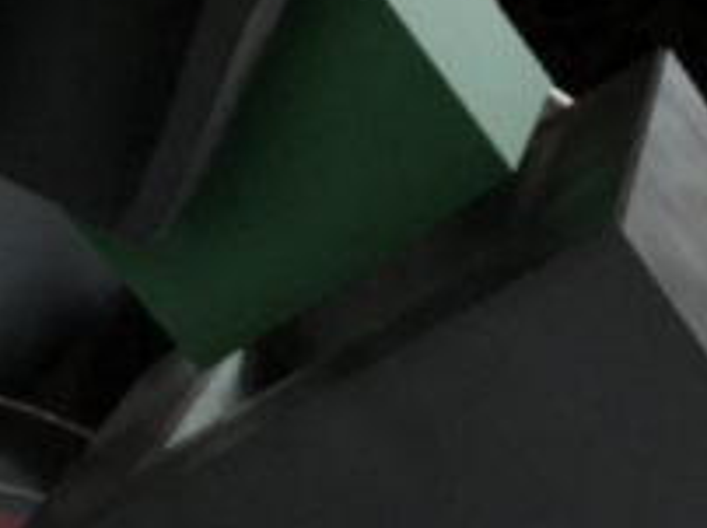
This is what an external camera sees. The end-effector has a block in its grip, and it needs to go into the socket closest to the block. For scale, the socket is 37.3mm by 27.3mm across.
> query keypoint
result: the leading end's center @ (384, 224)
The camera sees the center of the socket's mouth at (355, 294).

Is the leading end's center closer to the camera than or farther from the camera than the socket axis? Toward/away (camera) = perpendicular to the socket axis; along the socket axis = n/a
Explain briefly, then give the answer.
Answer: Leading end at (384, 224), socket at (355, 294)
Gap along the axis ≈ 3.2 mm
Pushed straight in, it lands at (403, 250)
Its miss has a component of 5.7 px farther from the camera
Scale that way ≈ 2.15 px/mm
Offset = 5.7 / 2.15 = 2.7 mm
Final answer: farther

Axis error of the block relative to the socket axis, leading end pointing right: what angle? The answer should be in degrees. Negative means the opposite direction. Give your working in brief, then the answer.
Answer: Leading end at (384, 224)
10 mm back along its center line: (319, 140)
If it were straight, that would be at (320, 139)
The difference has a component of 1.7 px left
At about 10.66 px/mm, that's 1.7 / 10.66 = 0.2 mm
Its tail end leans asin(0.2 / 10) = 1° that way, so its leading end points right
Final answer: 1

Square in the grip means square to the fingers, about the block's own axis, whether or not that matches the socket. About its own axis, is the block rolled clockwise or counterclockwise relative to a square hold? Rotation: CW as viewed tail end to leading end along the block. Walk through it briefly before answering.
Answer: Across its leading end, its midline runs from (243, 315) to (536, 124)
Square in the fingers, that would run from (245, 313) to (535, 126)
So it's rolled about 2° counterclockwise
Final answer: counterclockwise
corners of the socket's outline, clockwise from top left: (251, 322), (536, 146), (488, 257), (160, 452)
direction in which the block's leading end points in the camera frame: [0.58, 0.76, 0.29]
